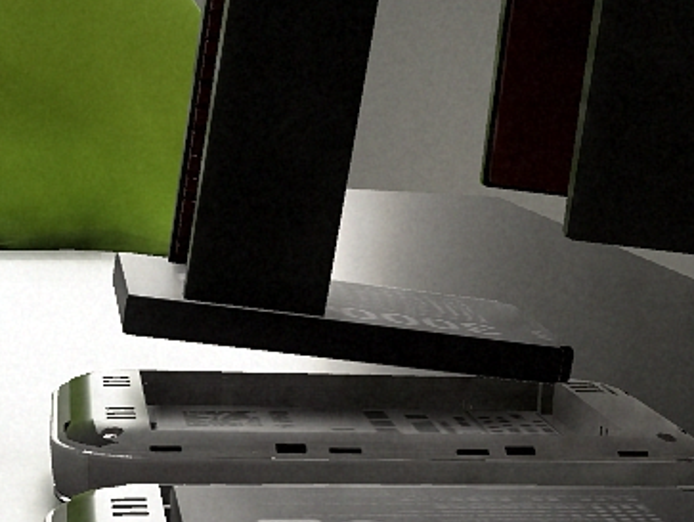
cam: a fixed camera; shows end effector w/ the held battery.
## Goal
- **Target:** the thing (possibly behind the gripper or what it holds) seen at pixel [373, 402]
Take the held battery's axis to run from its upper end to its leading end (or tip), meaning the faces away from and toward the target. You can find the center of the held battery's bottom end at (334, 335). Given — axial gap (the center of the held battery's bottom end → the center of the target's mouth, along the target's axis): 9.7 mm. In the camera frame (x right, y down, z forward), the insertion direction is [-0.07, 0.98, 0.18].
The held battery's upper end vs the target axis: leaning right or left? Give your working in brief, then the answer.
Leading end at (334, 335)
10 mm back along its center line: (342, 280)
If it were straight, that would be at (337, 280)
The difference has a component of 5.5 px right
At about 5.66 px/mm, that's 5.5 / 5.66 = 1.0 mm
Its upper end leans asin(1.0 / 10) = 6° that way, so its leading end points left
Answer: right
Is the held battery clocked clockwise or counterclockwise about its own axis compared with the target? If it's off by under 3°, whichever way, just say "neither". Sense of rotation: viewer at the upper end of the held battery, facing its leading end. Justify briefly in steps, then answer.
Across its leading end, its midline runs from (115, 309) to (537, 359)
Matched to the target, that would run from (115, 308) to (537, 360)
So it's rolled about 1° counterclockwise
Answer: neither
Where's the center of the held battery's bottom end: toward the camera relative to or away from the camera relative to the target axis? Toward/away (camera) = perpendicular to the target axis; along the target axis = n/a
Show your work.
Leading end at (334, 335), target at (373, 402)
Gap along the axis ≈ 9.7 mm
Pushed straight in, it lands at (331, 388)
Its miss has a component of 11.8 px away from the camera
Scale that way ≈ 1.12 px/mm
Offset = 11.8 / 1.12 = 10.5 mm
Answer: away
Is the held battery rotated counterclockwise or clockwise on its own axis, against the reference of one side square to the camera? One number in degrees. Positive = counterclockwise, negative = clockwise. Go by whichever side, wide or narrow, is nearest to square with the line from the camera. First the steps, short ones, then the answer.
Across its leading end, its midline runs from (115, 309) to (537, 359)
Square to the camera, that would run from (118, 302) to (543, 367)
So it's rolled about 10° counterclockwise
Answer: 10
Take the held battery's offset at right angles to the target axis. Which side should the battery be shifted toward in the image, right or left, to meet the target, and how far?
Right, 7.4 mm
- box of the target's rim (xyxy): [135, 370, 630, 437]
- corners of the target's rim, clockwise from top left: (135, 370), (552, 379), (630, 437), (147, 431)
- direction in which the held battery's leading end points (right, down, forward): [-0.17, 0.97, 0.17]
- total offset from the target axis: 12.9 mm
